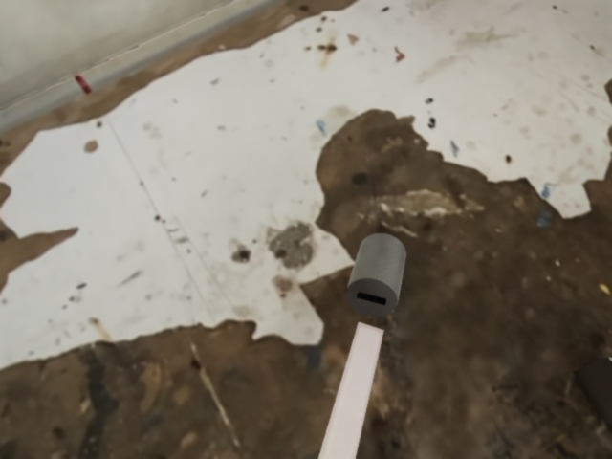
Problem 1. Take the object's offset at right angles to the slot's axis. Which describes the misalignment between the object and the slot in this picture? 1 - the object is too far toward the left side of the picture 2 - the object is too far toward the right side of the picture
2
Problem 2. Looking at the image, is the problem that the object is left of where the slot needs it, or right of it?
It's right of it.
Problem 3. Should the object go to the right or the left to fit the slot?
It should go to the left.
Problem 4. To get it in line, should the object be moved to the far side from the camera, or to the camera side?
To the camera side, 7 mm.
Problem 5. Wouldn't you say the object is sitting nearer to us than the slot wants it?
No
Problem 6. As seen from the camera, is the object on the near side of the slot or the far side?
far
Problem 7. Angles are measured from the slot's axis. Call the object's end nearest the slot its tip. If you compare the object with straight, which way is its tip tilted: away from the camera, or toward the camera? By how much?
Away from the camera, 4 degrees
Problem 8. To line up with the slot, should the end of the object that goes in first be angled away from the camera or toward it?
toward
